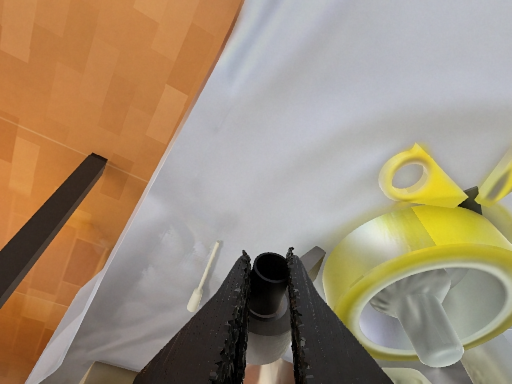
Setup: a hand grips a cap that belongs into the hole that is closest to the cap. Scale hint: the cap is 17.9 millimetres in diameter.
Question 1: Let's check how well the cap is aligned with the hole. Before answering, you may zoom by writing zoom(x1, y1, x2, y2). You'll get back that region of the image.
zoom(240, 230, 340, 330)
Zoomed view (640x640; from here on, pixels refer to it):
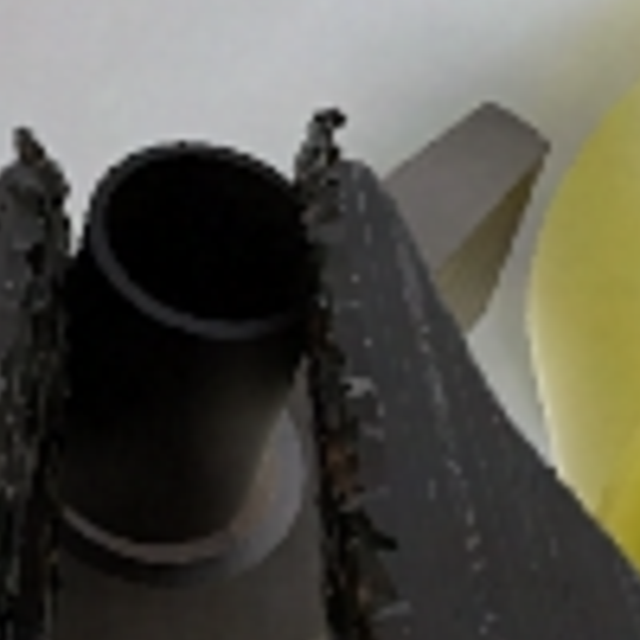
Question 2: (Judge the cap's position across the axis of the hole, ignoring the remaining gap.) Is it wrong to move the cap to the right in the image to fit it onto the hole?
No
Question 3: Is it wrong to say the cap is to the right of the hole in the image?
Yes
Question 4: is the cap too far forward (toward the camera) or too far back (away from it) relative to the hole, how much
too far forward, 1.8 mm
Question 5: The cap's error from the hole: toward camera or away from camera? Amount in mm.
Toward camera, 1.8 mm.
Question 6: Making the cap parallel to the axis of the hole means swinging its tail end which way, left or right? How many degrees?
2° left
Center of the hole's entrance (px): (155, 449)
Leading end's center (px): (144, 451)
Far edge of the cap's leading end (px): (167, 362)
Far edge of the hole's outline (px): (180, 352)
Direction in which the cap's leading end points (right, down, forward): [-0.18, 0.81, 0.56]
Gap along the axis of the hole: 1.8 mm
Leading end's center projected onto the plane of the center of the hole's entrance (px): (140, 465)
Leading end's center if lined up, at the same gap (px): (159, 435)
